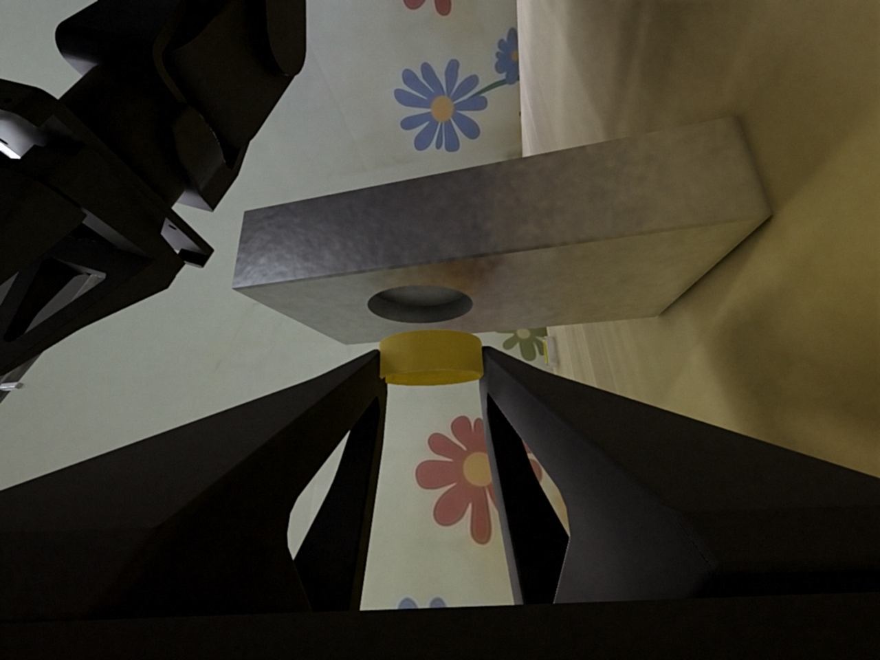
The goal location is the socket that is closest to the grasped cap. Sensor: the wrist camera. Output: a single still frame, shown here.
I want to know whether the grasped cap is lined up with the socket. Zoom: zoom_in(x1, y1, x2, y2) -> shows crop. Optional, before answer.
zoom_in(330, 180, 570, 420)
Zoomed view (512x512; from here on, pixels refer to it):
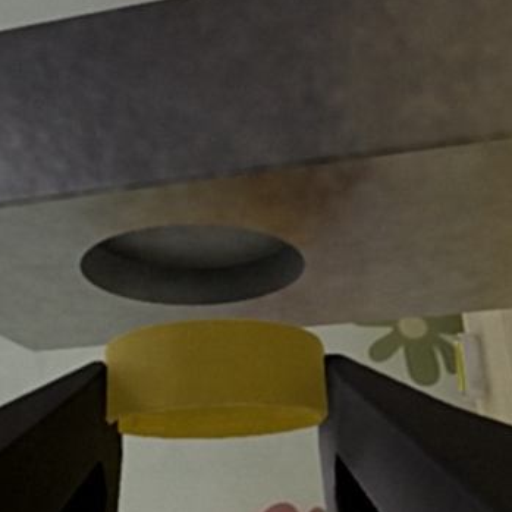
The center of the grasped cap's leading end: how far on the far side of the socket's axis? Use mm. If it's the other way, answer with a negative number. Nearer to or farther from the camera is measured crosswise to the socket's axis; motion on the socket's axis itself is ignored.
+2
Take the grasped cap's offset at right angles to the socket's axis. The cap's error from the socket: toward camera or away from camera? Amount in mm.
Away from camera, 2 mm.
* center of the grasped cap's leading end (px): [213, 347]
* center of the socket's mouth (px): [193, 270]
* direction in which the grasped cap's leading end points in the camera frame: [-0.04, -0.96, 0.29]
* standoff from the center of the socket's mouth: 10 mm
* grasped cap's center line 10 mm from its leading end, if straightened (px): [215, 421]
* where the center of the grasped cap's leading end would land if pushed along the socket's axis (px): [212, 275]
